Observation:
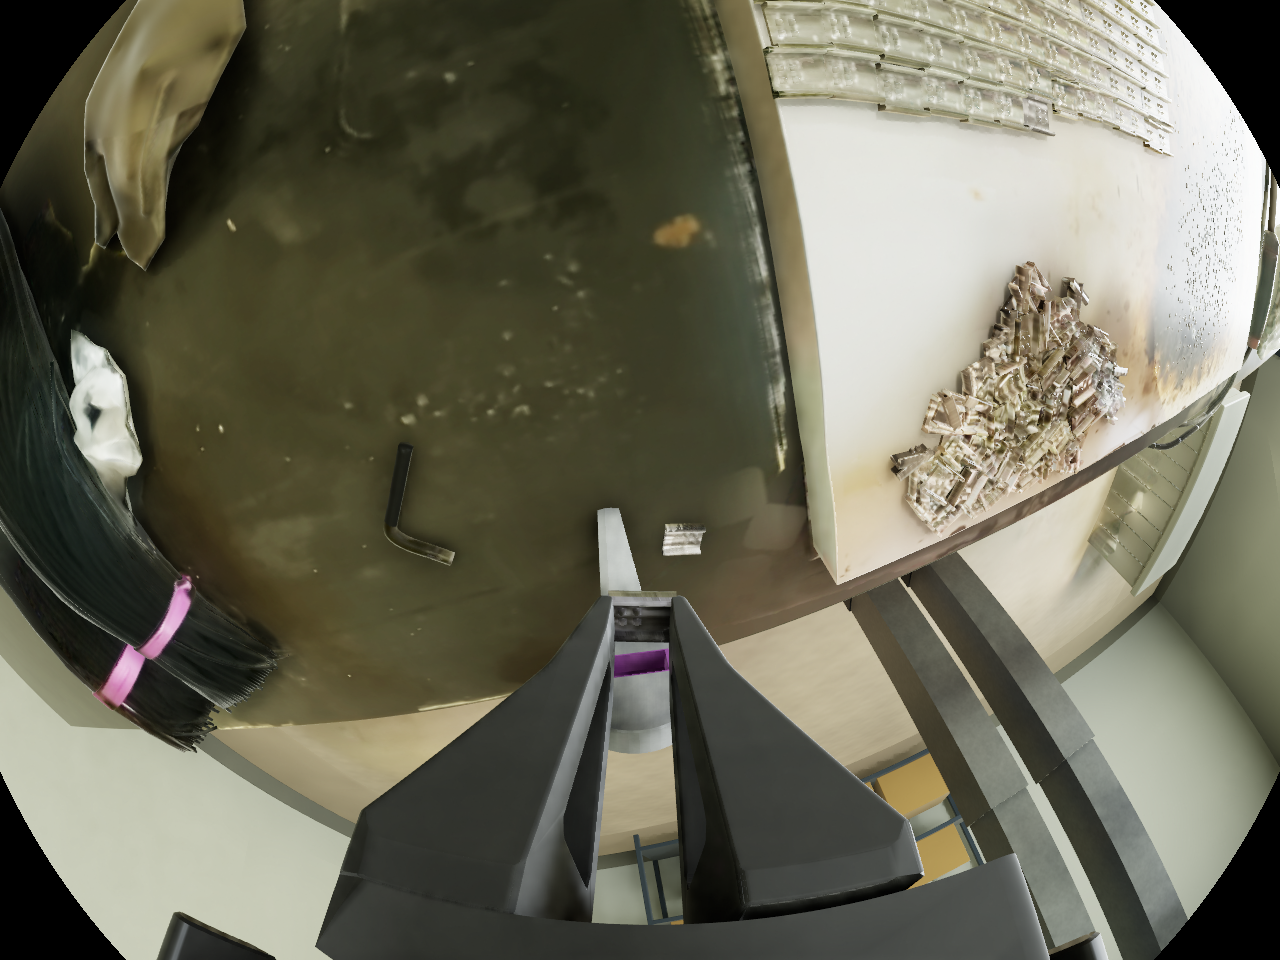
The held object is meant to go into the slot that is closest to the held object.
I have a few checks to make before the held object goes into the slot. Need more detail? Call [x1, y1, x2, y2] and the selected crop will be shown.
[570, 580, 740, 750]
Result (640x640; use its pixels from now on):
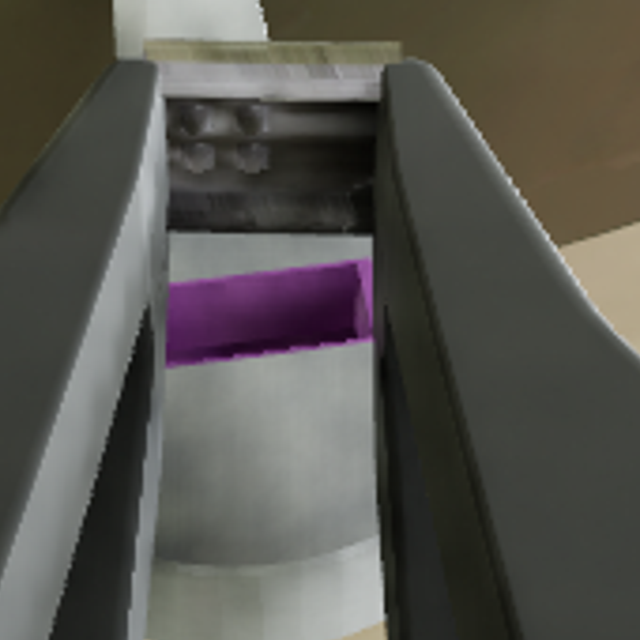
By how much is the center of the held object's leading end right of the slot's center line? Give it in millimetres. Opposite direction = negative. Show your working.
Leading end at (272, 219), slot at (237, 316)
Gap along the axis ≈ 11.9 mm
Pushed straight in, it lands at (275, 326)
Its miss has a component of 37.6 px right
Scale that way ≈ 14.78 px/mm
Offset = 37.6 / 14.78 = 2.5 mm
Answer: +2.5
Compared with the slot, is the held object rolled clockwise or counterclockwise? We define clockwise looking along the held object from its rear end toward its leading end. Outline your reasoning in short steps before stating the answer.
Across its leading end, its midline runs from (151, 216) to (393, 221)
Matched to the slot, that would run from (151, 231) to (390, 206)
So it's rolled about 10° clockwise
Answer: clockwise
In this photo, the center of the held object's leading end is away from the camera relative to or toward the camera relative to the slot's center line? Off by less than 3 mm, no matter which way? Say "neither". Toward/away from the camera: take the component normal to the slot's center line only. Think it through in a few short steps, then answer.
Leading end at (272, 219), slot at (237, 316)
Gap along the axis ≈ 11.9 mm
Pushed straight in, it lands at (275, 326)
Its miss has a component of 11.1 px toward the camera
Scale that way ≈ 11.81 px/mm
Offset = 11.1 / 11.81 = 0.9 mm
Answer: neither
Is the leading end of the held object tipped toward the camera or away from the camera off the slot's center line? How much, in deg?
toward, 6 deg
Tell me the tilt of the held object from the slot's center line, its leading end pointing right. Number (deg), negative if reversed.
-1
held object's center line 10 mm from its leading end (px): (271, 103)
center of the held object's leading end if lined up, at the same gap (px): (231, 209)
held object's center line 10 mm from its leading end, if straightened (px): (268, 116)
